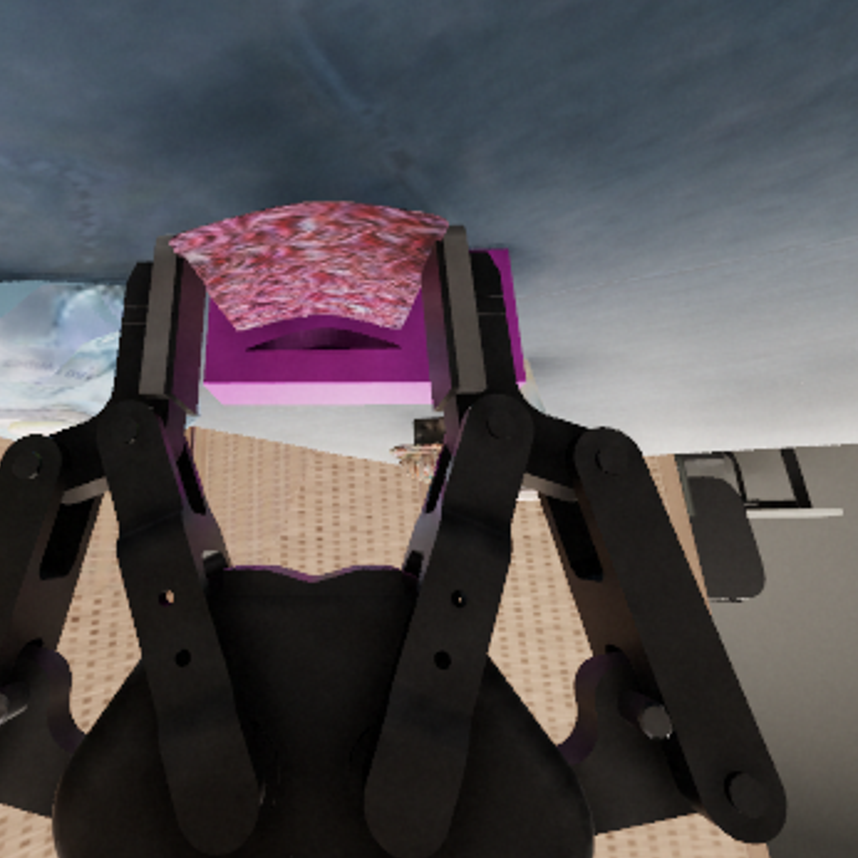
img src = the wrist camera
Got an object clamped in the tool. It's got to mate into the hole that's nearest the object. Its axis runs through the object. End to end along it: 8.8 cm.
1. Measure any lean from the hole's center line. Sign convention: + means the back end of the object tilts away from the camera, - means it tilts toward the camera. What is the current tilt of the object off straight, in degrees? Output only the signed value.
-6
